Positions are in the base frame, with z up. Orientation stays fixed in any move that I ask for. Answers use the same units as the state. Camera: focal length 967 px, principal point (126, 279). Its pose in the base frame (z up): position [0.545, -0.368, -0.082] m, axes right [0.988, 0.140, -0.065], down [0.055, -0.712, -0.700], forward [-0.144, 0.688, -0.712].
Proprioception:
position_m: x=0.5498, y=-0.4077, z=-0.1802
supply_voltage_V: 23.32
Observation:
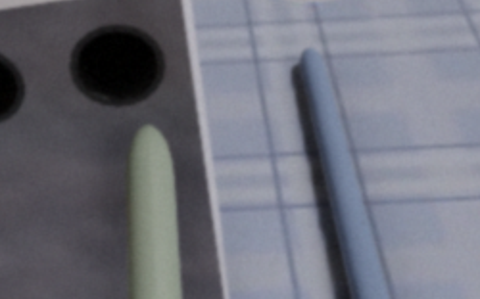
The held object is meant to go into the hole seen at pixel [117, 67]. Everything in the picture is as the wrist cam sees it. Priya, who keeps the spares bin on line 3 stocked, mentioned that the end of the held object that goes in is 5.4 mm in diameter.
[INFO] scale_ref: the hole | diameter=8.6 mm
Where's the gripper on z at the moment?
-0.1802 m
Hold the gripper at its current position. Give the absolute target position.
x=0.5498, y=-0.4077, z=-0.1802
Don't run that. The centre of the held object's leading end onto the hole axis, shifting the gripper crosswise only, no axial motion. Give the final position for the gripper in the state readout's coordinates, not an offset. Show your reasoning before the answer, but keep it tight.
Now at x=0.5498, y=-0.4077, z=-0.1802
Move by x=-0.0029, y=-0.0004, z=0.0071
x: 0.5498 - 0.0029 = 0.5469
y: -0.4077 - 0.0004 = -0.4081
z: -0.1802 + 0.0071 = -0.1731
=> x=0.5469, y=-0.4081, z=-0.1731
